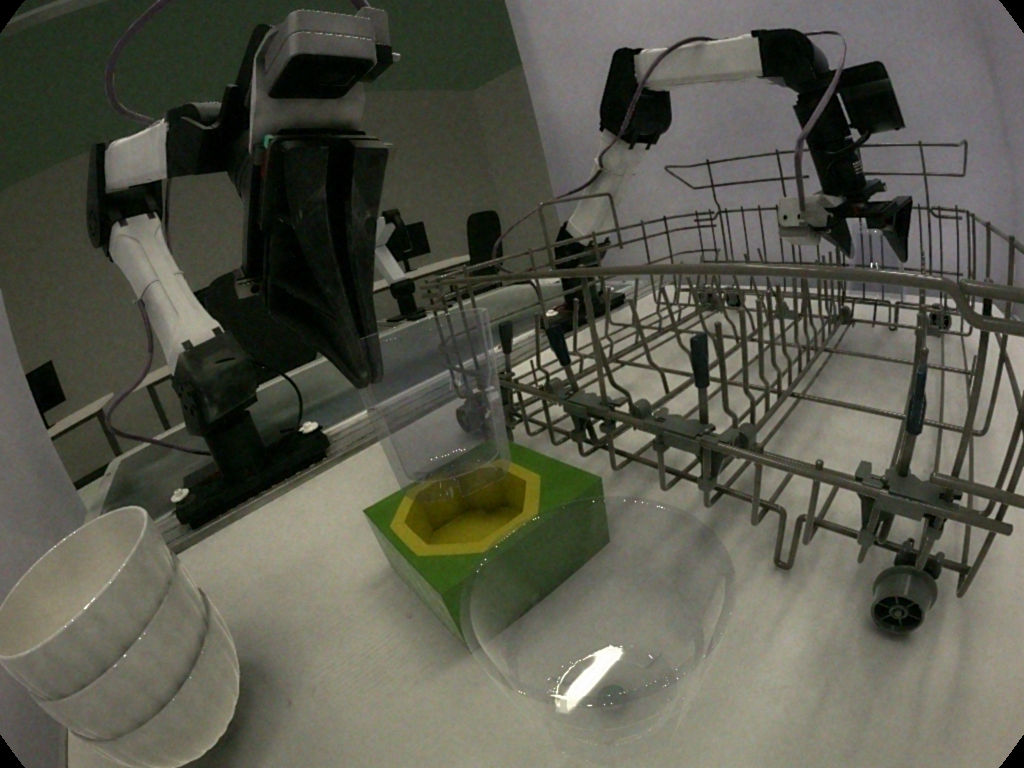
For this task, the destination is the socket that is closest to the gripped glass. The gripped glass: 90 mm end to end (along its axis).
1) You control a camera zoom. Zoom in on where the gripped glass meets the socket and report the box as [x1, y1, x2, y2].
[270, 220, 630, 580]
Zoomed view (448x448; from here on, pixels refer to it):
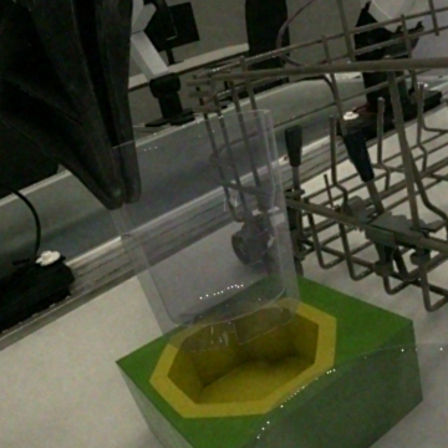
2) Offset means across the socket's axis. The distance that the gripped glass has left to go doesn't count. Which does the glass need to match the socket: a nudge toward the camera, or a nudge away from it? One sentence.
It needs a nudge toward the camera.
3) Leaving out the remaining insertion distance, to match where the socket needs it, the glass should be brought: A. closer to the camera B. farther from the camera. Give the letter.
A
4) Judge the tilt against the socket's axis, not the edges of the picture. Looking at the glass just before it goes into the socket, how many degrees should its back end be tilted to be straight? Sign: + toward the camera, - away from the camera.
+14.5°
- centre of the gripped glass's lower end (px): [233, 322]
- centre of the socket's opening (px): [243, 351]
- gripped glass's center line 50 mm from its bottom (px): [203, 220]
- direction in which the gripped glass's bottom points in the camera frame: [0.25, 0.96, 0.11]
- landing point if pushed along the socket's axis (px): [239, 338]
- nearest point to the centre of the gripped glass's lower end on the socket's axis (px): [237, 335]
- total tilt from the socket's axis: 14.6°
